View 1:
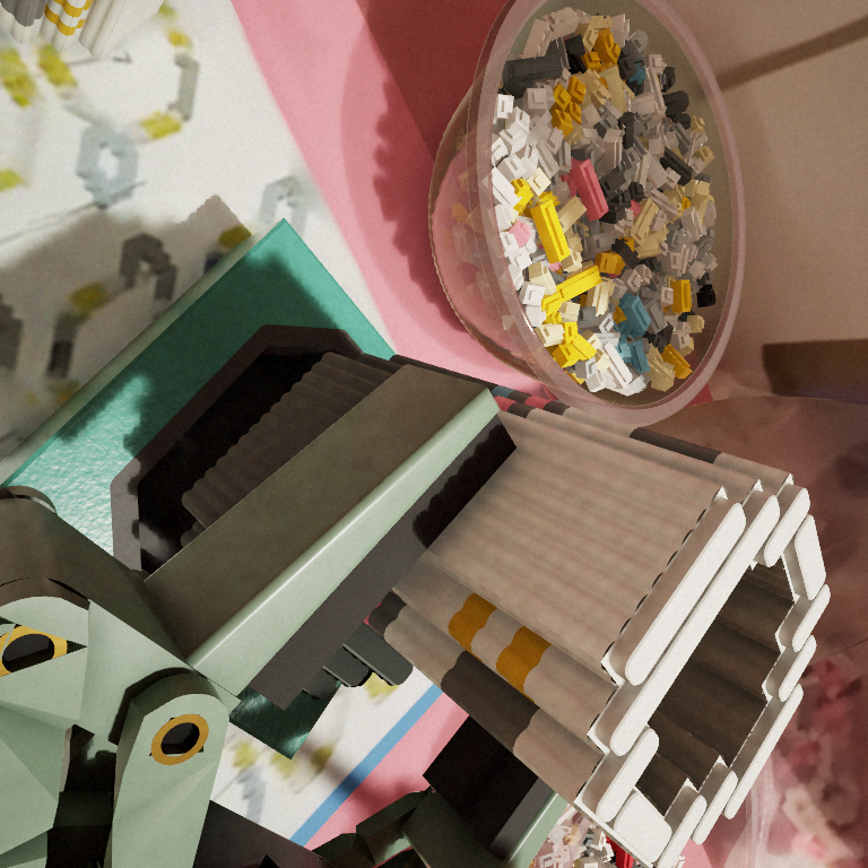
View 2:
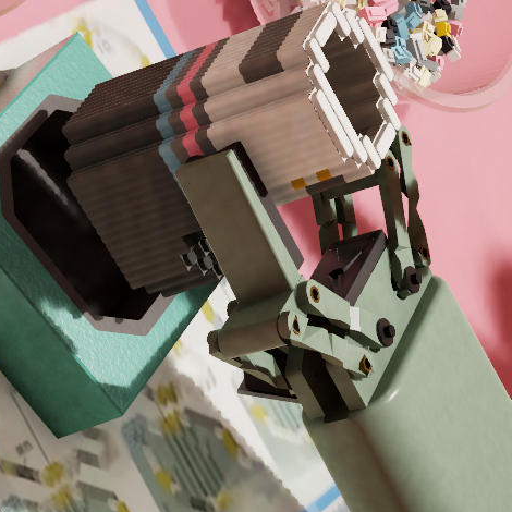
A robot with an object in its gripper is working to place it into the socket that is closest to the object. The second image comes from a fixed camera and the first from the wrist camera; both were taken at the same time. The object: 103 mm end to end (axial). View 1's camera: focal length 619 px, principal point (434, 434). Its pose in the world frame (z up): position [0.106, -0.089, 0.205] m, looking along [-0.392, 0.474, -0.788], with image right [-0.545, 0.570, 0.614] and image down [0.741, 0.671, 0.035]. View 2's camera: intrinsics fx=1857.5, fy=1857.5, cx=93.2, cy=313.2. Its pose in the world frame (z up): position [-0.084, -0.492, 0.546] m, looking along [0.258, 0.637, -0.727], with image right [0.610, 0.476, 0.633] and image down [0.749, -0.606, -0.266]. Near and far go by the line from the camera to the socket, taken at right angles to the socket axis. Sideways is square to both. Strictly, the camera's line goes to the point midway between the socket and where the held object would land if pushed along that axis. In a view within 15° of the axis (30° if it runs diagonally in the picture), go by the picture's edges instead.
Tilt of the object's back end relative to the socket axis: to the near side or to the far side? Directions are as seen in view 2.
Far side
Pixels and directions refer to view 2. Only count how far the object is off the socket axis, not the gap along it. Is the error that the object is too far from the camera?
Yes
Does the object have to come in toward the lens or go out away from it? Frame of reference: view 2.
in
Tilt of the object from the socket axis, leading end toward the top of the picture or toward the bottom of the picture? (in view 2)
Up
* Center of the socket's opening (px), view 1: (292, 490)
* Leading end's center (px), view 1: (335, 500)
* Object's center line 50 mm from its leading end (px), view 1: (452, 581)
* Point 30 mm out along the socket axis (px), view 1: (345, 503)
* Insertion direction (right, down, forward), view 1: [-0.61, -0.03, 0.79]
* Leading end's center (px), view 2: (131, 191)
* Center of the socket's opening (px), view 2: (97, 214)
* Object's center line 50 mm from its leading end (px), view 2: (241, 154)
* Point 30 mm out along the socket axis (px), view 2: (149, 190)
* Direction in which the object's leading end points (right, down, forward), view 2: [-0.78, 0.23, 0.58]
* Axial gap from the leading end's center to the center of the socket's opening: 18.9 mm
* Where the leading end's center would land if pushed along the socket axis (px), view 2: (99, 206)
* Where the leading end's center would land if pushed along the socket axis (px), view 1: (303, 492)
